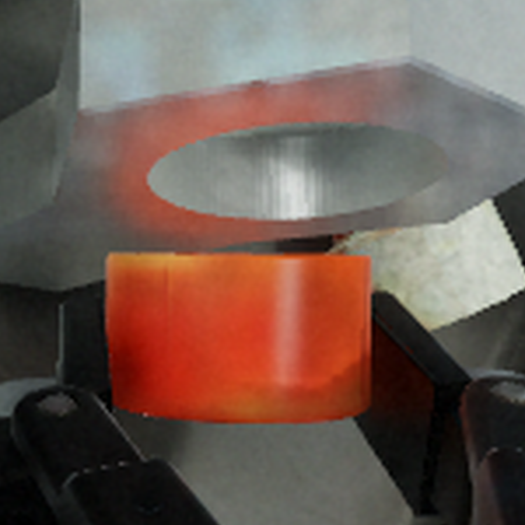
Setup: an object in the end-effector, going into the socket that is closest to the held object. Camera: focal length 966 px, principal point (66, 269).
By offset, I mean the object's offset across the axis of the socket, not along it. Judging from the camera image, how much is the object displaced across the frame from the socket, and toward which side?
9.2 mm toward the left
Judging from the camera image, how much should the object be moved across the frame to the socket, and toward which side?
9.2 mm toward the right
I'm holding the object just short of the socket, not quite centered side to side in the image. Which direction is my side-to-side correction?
Rightward.
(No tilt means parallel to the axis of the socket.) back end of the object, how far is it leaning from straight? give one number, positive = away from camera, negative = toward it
+14.5°
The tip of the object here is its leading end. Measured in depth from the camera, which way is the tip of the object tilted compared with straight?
Toward the camera
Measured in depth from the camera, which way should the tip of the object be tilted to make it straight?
Away from the camera
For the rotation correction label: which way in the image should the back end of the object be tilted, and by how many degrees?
Right, 2.5°
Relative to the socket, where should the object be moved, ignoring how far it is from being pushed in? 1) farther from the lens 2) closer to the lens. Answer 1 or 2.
2
